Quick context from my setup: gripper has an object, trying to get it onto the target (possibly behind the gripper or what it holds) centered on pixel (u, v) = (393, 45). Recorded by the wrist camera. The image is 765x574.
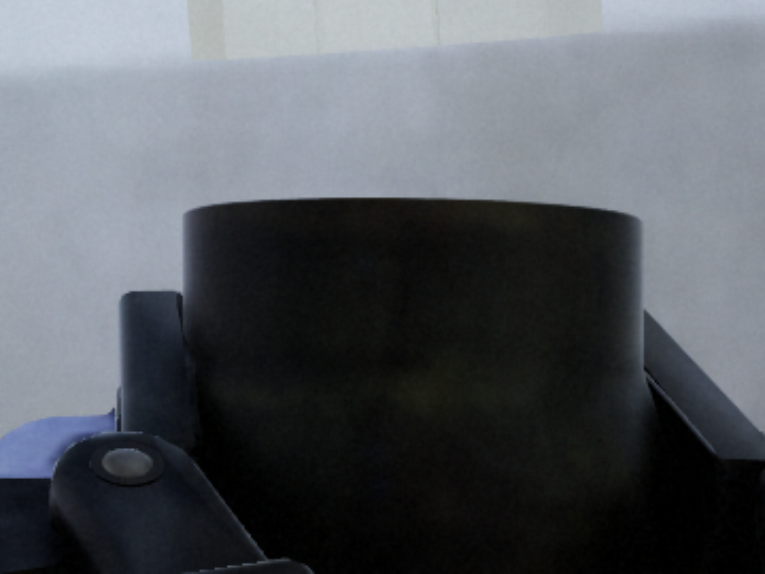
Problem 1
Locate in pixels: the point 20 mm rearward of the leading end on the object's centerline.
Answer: (409, 412)
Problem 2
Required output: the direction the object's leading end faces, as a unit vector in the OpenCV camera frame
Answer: [0.02, -0.98, 0.18]
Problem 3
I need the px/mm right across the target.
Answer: 9.9
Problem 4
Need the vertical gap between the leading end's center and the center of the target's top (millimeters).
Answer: 17.9 mm
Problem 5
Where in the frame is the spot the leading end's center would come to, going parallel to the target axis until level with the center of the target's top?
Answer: (393, 45)
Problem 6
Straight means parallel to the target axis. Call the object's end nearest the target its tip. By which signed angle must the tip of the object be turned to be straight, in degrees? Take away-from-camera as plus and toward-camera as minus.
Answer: -12°
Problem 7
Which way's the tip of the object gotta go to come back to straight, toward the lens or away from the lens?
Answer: Toward
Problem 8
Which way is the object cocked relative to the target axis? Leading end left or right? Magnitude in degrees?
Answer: right, 3°
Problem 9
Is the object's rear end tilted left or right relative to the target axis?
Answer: left
